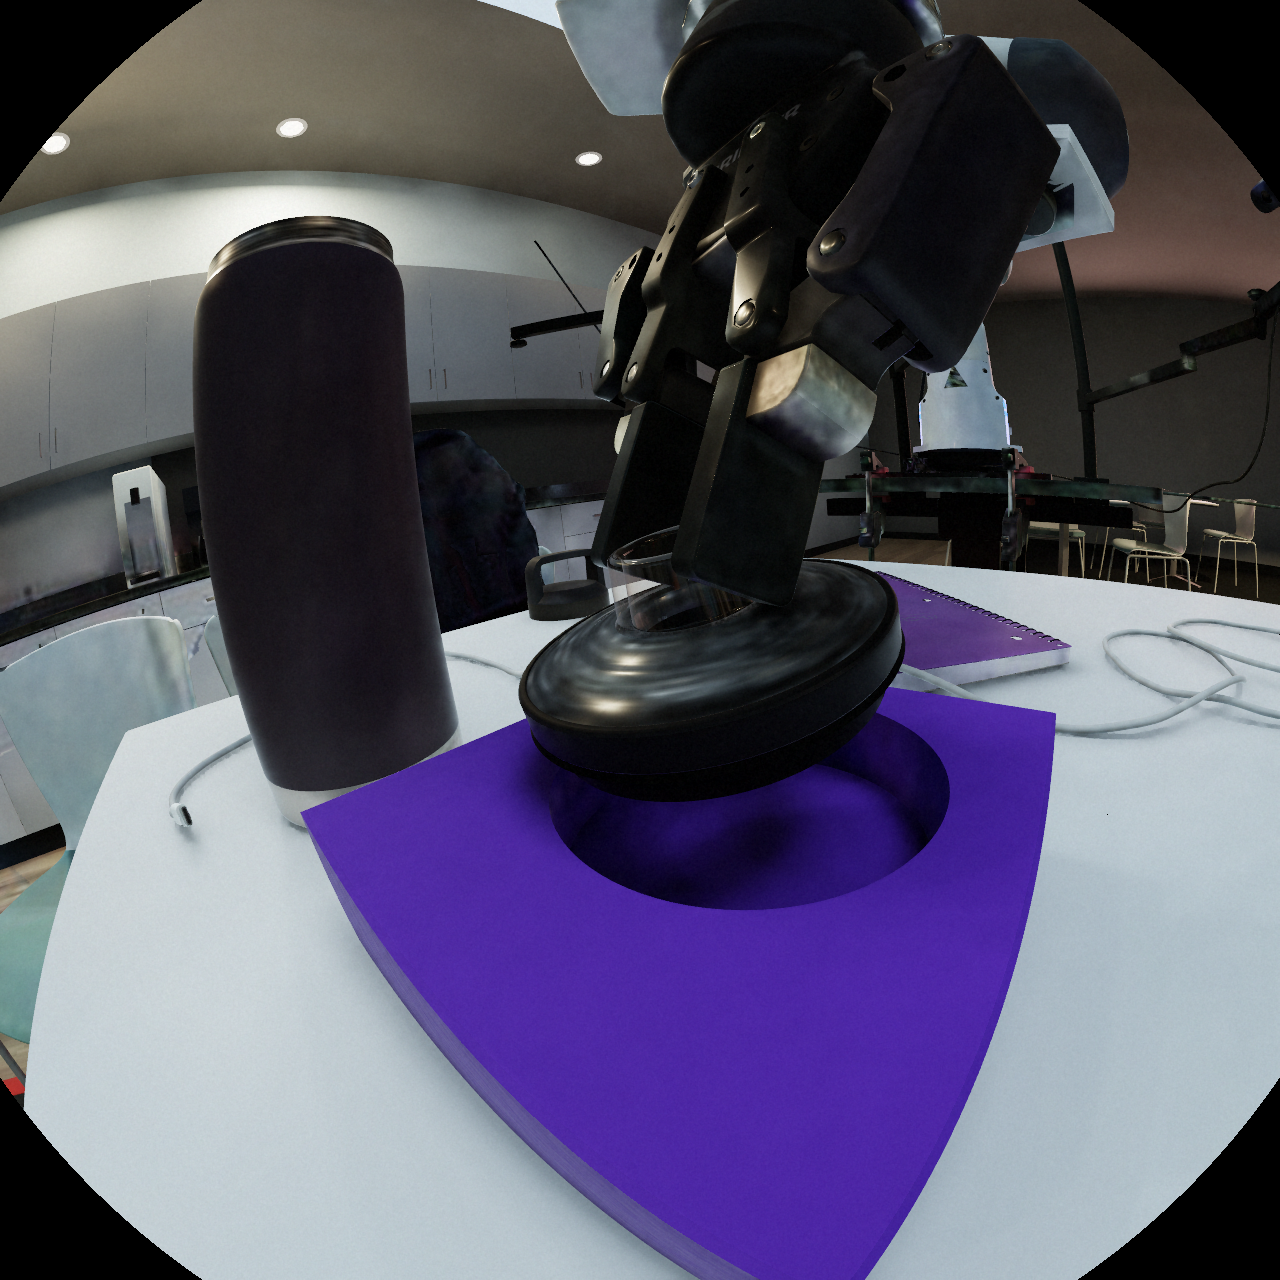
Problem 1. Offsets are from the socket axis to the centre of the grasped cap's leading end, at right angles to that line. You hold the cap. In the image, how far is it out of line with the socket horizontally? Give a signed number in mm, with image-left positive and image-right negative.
+5.6 mm
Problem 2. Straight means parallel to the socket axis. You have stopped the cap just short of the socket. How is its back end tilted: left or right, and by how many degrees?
Left, 10.2°
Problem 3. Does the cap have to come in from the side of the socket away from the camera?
Yes
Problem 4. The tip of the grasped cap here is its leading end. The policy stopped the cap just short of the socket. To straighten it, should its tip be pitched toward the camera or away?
Its tip should be pitched toward the camera.
